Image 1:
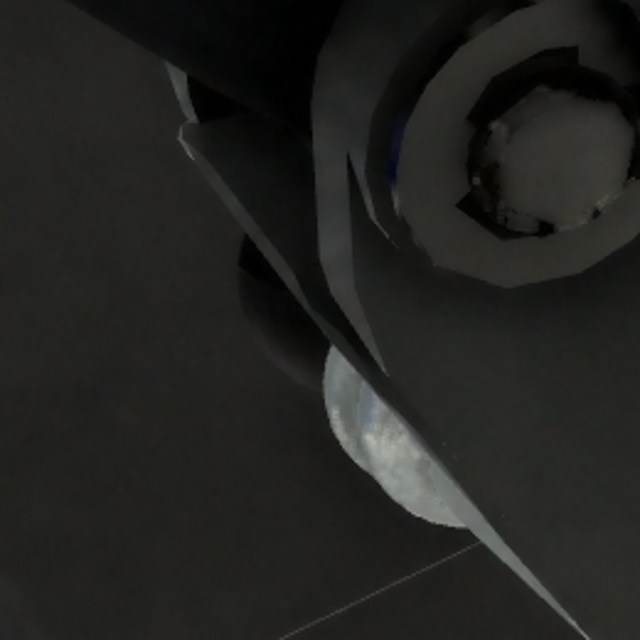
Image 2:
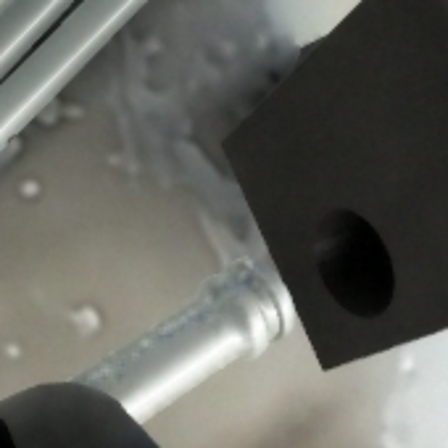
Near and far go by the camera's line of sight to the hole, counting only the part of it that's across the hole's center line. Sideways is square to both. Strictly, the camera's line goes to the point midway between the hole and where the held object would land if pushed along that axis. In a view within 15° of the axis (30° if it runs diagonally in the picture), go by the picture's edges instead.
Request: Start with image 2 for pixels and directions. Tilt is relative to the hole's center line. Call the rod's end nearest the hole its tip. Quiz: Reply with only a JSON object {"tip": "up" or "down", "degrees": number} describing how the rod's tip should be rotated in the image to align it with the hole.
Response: {"tip": "down", "degrees": 11}
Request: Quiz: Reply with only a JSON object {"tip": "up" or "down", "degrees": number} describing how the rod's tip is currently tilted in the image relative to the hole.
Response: {"tip": "up", "degrees": 11}
